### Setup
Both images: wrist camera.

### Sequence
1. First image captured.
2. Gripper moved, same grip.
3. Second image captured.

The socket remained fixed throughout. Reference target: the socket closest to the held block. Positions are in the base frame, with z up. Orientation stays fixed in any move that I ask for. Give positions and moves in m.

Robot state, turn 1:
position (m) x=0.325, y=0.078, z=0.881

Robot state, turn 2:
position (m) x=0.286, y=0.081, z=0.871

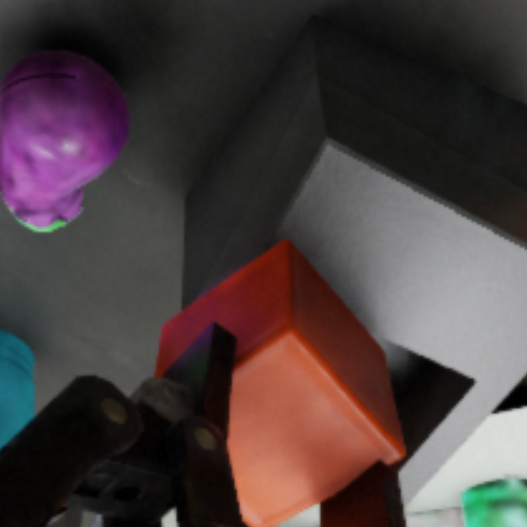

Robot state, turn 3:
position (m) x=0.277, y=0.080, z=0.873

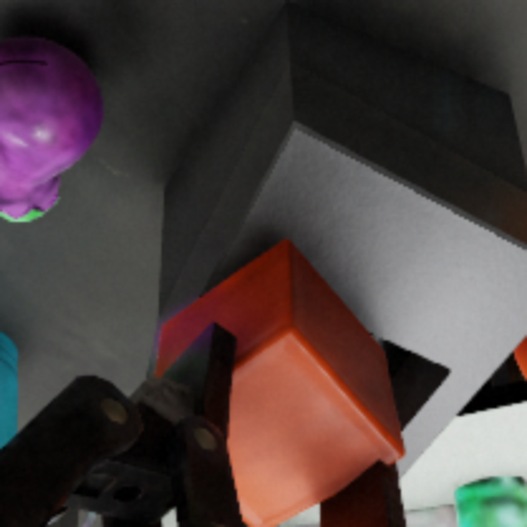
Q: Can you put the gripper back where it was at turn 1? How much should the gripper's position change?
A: x=0.048, y=-0.002, z=0.008

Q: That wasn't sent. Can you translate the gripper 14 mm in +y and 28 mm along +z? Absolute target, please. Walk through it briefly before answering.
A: Now at x=0.277, y=0.080, z=0.873
Move by x=0.000, y=0.014, z=0.028
x: 0.277 + 0.000 = 0.277
y: 0.080 + 0.014 = 0.094
z: 0.873 + 0.028 = 0.901
So: x=0.277, y=0.094, z=0.901
